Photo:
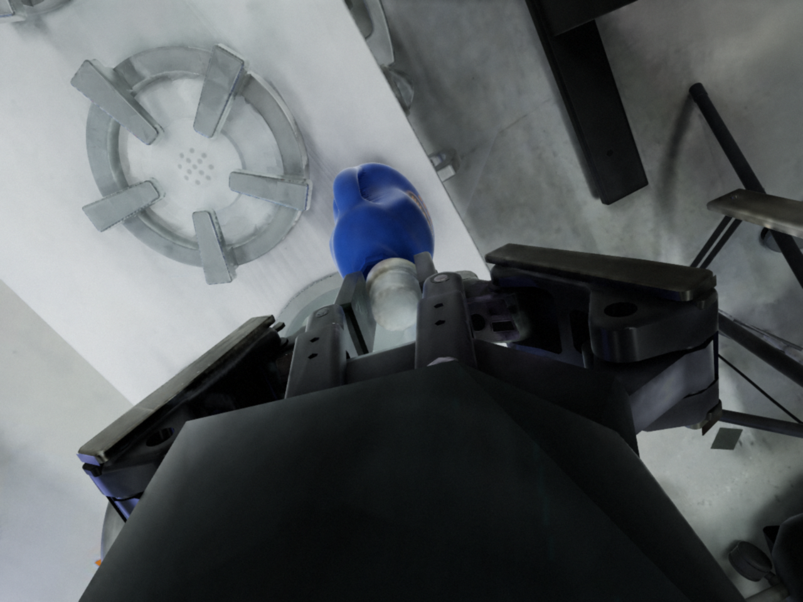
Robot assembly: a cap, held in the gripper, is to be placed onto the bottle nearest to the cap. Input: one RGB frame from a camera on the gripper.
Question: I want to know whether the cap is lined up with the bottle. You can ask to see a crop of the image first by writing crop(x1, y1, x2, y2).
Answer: crop(320, 220, 460, 360)
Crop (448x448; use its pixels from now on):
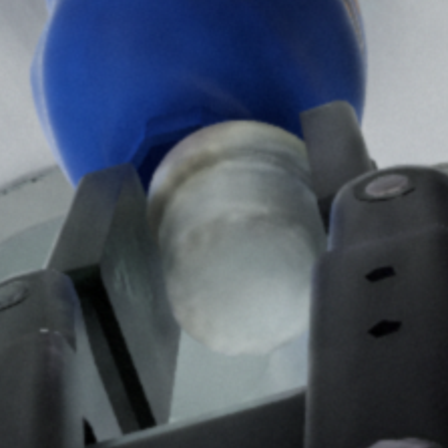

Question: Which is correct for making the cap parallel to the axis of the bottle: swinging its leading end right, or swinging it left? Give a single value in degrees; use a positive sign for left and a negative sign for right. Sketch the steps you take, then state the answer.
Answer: Leading end at [240, 206]
20 mm back along its center line: [244, 274]
If it were straight, that would be at [238, 272]
The difference has a component of 5.9 px right
At about 8.34 px/mm, that's 5.9 / 8.34 = 0.7 mm
Its back end leans asin(0.7 / 20) = 2° that way, so its leading end points left
Answer: -2

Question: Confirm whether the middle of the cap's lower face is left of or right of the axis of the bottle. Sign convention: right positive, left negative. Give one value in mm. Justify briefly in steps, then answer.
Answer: Leading end at [240, 206], bottle at [191, 194]
Gap along the axis ≈ 3.5 mm
Pushed straight on, it lands at [241, 196]
Its miss has a component of 50.2 px right
Scale that way ≈ 7.42 px/mm
Offset = 50.2 / 7.42 = 6.8 mm
Answer: 6.8

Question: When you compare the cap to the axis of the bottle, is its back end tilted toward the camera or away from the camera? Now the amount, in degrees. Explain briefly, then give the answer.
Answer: If it were straight, the cap would be seen about 23° from end-on
It's seen about 24° from end-on
Its back end leans 24 - 23 = 1° away from the camera, so its leading end points toward the camera
Answer: away, 1°

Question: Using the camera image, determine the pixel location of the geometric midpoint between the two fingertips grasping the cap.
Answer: [236, 208]

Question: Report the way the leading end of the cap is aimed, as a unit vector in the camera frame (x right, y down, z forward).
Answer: [-0.03, -0.44, 0.90]
